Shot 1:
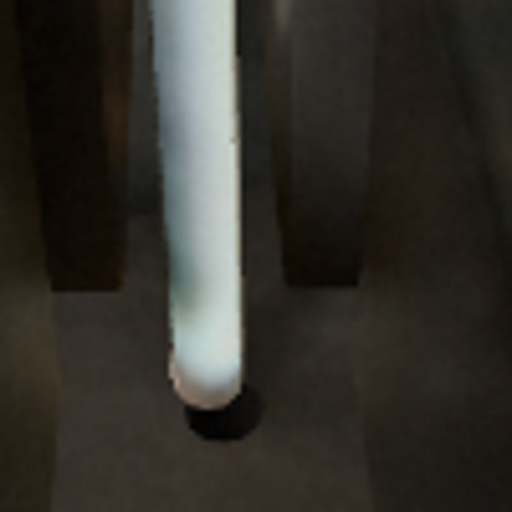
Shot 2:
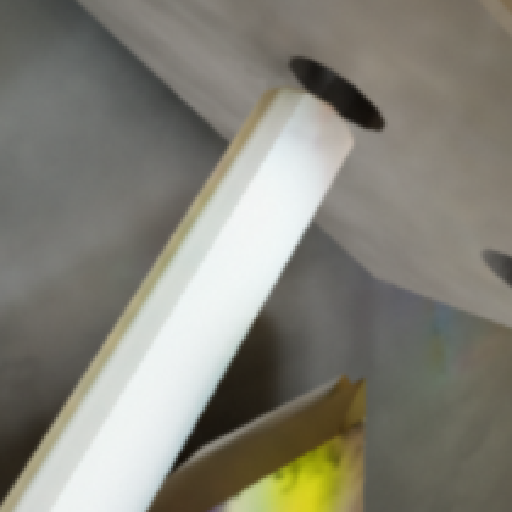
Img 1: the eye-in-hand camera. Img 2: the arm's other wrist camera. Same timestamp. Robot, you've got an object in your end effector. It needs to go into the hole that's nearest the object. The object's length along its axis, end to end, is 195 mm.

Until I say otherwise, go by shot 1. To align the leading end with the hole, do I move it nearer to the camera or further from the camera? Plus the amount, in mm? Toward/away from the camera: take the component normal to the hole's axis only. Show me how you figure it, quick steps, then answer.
Shot 1: leading end at (207, 379), hole at (224, 410)
Shot 2: leading end at (310, 115), hole at (336, 94)
Let g be the gap along the axis, d the offset away from shot 1's camera, and s the offset to the right in shot 1
s ≈ -1.3 mm
In shot 1 it looks 3.2 mm out along the axis: 0.71 g + 0.7 d = 3.2
In shot 2 it looks 2.5 mm out along the axis: 0.96 g + 0.23 d - 0.17 s = 2.5
Solving: g = 1.7 mm, d = 2.9 mm
Answer: 2.9 mm nearer
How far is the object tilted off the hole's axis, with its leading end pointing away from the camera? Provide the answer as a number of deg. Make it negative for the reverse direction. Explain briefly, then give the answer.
If it were straight, the object would be seen about 46° from end-on
It's seen about 33° from end-on
Its rear end leans 46 - 33 = 13° nearer to the camera, so its leading end points further from the camera
Answer: 13
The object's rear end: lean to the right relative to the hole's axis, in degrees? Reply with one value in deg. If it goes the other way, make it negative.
4
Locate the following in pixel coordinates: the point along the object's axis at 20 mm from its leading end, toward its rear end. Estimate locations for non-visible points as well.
(202, 261)
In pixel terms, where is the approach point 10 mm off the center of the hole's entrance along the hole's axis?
(213, 336)
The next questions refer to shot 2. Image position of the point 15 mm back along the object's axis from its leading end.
(212, 279)
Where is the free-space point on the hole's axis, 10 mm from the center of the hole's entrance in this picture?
(256, 202)
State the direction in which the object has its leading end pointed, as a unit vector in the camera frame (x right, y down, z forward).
[0.48, -0.69, 0.54]
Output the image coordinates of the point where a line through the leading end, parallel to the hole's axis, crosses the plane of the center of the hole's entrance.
(322, 98)
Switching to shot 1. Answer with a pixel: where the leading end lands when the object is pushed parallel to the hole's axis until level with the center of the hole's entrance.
(209, 391)
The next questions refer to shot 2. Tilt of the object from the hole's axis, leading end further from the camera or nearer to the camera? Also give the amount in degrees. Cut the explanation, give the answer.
13° further
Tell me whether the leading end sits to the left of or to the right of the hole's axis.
Left
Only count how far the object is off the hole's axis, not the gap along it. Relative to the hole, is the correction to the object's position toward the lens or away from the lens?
Toward the lens
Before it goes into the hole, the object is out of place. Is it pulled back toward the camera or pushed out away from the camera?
Pushed out
